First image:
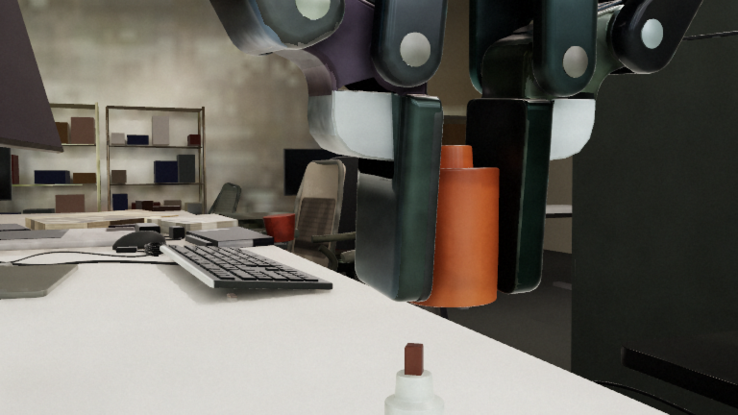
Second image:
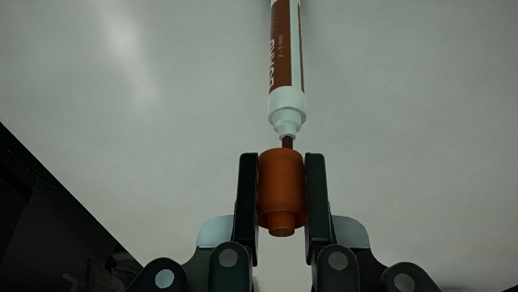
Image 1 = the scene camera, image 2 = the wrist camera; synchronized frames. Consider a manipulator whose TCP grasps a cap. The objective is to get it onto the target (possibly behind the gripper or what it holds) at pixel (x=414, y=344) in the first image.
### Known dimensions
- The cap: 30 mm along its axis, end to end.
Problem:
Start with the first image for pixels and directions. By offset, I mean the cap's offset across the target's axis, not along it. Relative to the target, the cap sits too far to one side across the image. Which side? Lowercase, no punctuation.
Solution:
right
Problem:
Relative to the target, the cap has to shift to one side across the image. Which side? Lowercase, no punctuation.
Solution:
left
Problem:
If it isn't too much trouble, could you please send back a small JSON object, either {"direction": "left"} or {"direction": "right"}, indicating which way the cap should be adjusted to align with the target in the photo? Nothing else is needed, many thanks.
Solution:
{"direction": "left"}
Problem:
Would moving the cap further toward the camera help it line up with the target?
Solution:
No
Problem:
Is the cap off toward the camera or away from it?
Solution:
toward
